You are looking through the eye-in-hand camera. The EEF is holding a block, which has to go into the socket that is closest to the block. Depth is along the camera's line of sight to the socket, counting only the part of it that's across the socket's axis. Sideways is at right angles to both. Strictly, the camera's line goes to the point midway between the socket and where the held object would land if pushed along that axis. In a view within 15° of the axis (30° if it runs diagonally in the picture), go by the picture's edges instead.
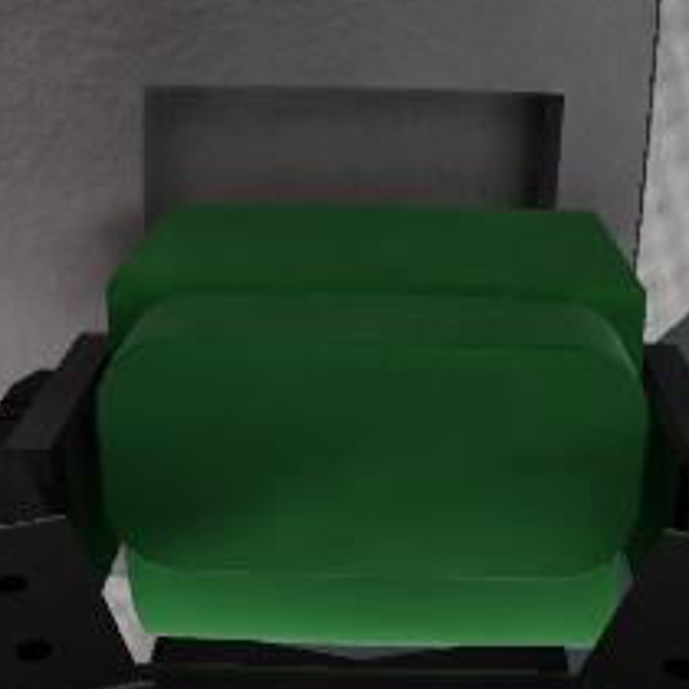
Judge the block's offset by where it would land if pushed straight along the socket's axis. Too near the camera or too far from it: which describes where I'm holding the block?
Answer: Too far from it.
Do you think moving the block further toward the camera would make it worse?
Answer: No
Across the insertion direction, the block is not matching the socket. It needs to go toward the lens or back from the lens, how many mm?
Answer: Toward the lens, 14.2 mm.
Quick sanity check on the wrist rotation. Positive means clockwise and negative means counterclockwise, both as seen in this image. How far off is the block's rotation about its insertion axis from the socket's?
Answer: -2°
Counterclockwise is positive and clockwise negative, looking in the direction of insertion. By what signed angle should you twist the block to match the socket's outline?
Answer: -2°
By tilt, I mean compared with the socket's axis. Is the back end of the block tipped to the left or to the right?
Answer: left
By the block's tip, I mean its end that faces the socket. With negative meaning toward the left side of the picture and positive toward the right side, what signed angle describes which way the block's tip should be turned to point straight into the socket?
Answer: -10°
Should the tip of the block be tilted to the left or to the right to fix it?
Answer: The tip should be tilted to the left.
